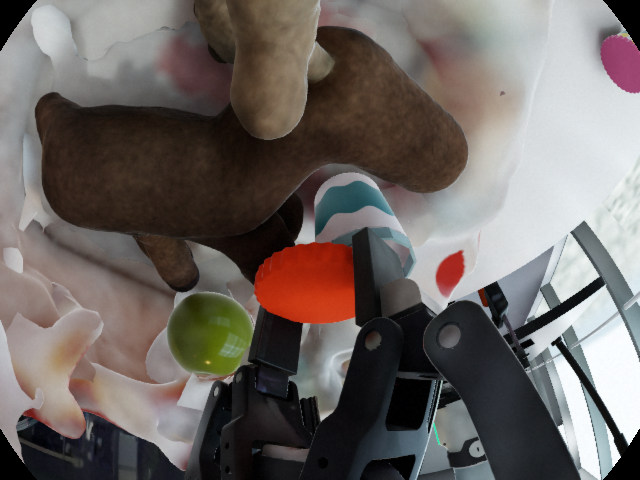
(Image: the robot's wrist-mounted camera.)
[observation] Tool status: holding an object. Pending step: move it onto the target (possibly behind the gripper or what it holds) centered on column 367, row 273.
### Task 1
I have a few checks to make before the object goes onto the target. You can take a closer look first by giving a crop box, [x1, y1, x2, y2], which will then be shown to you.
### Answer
[150, 70, 510, 430]
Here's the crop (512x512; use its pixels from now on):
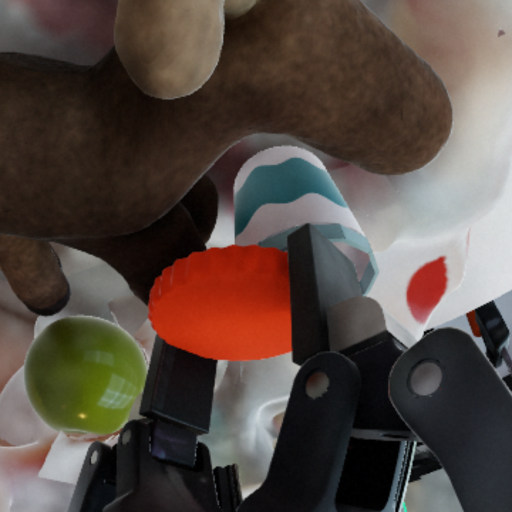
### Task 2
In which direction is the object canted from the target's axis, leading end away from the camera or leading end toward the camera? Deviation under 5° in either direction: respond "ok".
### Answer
ok
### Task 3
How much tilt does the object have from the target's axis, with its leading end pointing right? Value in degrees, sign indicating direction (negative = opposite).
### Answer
4
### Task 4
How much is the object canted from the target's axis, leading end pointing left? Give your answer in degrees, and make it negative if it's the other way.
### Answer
-4
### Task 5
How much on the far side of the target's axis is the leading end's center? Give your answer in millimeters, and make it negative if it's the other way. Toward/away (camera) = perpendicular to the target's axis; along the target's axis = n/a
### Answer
-6.6
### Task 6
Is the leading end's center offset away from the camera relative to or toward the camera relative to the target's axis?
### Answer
toward
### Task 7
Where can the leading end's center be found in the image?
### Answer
(240,302)
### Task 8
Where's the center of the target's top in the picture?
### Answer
(309,289)
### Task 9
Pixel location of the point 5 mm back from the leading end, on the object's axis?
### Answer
(240,317)
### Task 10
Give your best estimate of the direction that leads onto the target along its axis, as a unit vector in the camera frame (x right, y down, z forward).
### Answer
[-0.10, -0.73, 0.68]
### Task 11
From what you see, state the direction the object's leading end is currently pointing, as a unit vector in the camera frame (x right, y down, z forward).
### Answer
[-0.03, -0.74, 0.67]
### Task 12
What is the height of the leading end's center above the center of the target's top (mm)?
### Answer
4.4 mm
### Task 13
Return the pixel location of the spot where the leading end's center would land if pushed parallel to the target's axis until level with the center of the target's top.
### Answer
(239,290)
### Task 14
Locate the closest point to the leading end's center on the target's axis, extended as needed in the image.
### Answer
(312,300)
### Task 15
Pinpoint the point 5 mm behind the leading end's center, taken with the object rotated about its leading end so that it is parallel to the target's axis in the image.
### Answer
(242,316)
